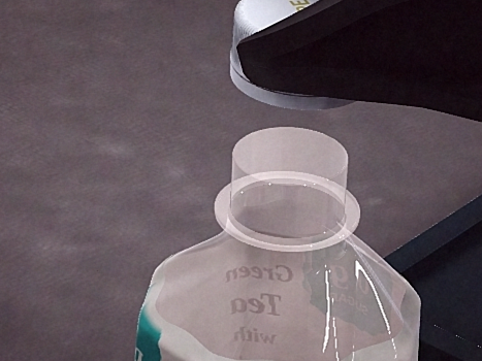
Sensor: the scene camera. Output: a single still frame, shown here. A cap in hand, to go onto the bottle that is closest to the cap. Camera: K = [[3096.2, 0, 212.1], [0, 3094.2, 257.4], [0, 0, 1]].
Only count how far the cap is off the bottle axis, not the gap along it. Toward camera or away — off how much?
6.9 mm away from the camera.
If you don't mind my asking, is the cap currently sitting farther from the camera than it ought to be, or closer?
farther
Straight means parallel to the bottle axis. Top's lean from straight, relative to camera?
3° away from the camera.
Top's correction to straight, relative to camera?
3° toward the camera.
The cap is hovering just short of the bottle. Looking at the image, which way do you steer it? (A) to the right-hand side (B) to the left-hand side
B
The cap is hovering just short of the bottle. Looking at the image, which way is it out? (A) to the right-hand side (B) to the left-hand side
A
